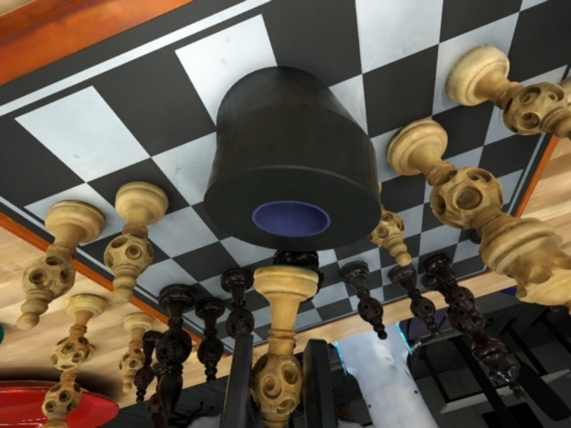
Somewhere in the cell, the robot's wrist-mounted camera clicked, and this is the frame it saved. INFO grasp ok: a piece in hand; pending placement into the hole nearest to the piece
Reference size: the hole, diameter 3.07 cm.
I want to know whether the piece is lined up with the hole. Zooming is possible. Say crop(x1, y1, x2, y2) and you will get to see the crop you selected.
crop(60, 118, 370, 428)
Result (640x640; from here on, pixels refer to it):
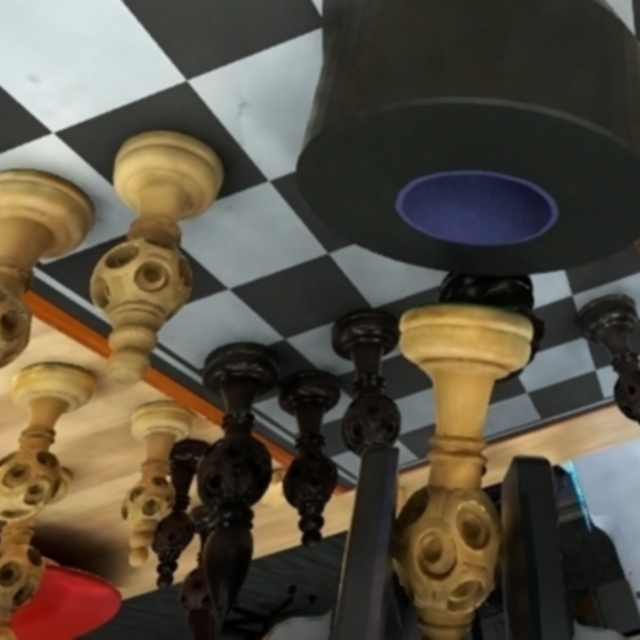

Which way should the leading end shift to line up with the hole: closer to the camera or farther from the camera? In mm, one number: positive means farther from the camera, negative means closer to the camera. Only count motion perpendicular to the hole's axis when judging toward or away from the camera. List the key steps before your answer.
Leading end at [467, 318], hole at [476, 212]
Gap along the axis ≈ 17.0 mm
Pushed straight in, it lands at [472, 247]
Its miss has a component of 35.4 px farther from the camera
Scale that way ≈ 1.93 px/mm
Offset = 35.4 / 1.93 = 18.3 mm
So: -18.3
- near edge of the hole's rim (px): [479, 173]
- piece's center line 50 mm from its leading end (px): [449, 590]
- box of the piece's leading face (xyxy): [401, 301, 533, 333]
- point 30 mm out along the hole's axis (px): [464, 359]
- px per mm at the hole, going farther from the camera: 2.2
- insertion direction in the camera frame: [0.08, -0.88, 0.48]
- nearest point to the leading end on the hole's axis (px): [469, 291]
